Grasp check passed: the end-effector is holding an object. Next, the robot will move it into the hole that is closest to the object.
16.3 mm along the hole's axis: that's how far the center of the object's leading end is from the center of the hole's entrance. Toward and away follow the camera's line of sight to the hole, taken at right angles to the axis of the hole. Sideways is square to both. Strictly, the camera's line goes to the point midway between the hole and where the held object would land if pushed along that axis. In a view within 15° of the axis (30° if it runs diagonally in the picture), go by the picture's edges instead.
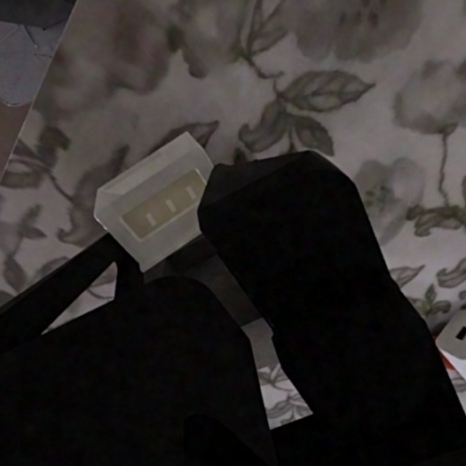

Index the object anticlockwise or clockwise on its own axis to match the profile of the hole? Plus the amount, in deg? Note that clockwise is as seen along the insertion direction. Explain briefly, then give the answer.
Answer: Across its leading end, its midline runs from (140, 254) to (229, 194)
Matched to the hole, that would run from (141, 245) to (232, 201)
So it's rolled about 14° anticlockwise
=> 14° clockwise
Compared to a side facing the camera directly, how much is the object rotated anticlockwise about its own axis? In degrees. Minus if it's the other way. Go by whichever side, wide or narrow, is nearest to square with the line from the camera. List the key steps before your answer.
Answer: Across its leading end, its midline runs from (140, 254) to (229, 194)
Square to the camera, that would run from (141, 259) to (225, 191)
So it's rolled about 9° clockwise
=> -9
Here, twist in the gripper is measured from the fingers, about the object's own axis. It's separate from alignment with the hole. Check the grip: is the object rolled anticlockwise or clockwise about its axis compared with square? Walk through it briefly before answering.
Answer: Across its leading end, its midline runs from (140, 254) to (229, 194)
Square in the fingers, that would run from (140, 246) to (232, 200)
So it's rolled about 12° anticlockwise
=> anticlockwise
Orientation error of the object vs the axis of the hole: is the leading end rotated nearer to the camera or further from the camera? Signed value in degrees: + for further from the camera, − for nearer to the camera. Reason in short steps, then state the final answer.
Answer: If it were straight, the object would be seen about 63° from end-on
It's seen about 55° from end-on
Its tail end leans 63 - 55 = 8° nearer to the camera, so its leading end points further from the camera
=> +8
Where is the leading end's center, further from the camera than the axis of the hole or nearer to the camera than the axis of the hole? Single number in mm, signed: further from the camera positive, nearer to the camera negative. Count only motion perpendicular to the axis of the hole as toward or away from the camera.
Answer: +6.2
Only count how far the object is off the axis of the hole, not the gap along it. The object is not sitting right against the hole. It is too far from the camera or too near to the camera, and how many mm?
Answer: Too far from the camera, by 6.2 mm.
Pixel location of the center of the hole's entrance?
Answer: (208, 255)
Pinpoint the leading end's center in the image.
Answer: (185, 224)
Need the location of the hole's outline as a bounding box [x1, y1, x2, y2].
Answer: [156, 211, 267, 305]
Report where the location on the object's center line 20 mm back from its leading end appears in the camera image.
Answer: (161, 193)
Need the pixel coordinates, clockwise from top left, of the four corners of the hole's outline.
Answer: (164, 258), (253, 211), (267, 251), (156, 305)
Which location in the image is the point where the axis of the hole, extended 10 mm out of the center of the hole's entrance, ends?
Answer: (196, 239)
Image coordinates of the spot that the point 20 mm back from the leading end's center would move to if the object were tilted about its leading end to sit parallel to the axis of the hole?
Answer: (160, 191)
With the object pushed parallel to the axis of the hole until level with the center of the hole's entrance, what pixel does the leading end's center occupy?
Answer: (204, 248)
